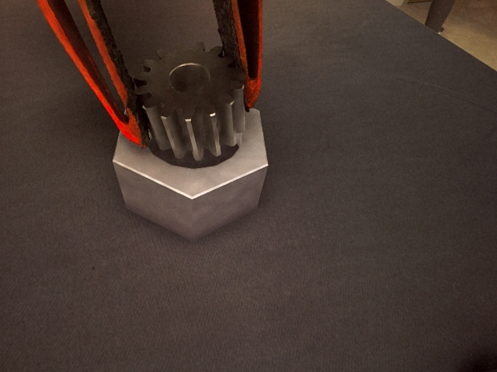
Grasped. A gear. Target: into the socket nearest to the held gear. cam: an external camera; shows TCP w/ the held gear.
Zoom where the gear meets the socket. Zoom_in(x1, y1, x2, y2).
zoom_in(100, 30, 310, 240)
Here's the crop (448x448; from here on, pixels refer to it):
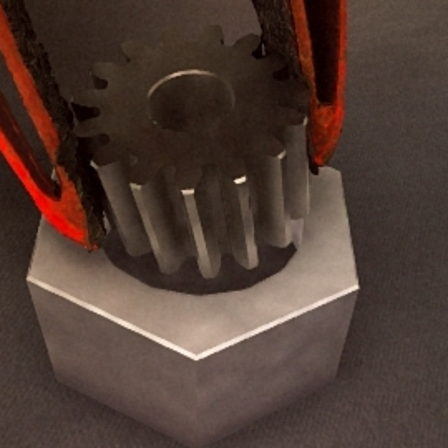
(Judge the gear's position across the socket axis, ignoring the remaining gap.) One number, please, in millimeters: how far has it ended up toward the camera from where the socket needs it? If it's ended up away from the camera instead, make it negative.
-2 mm
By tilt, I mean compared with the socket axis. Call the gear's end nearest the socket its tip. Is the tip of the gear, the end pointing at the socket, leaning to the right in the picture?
Yes
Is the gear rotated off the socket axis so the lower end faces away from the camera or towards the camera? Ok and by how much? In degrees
away, 8 degrees
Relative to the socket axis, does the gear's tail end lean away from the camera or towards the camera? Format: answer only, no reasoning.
towards
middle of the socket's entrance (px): (201, 217)
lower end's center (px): (210, 195)
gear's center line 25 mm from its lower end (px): (190, 101)
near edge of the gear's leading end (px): (212, 279)
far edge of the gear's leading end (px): (207, 123)
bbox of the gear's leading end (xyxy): [108, 123, 310, 279]
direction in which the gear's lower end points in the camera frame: [0.00, 0.49, 0.87]
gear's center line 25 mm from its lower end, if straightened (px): (211, 88)
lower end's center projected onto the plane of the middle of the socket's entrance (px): (209, 211)
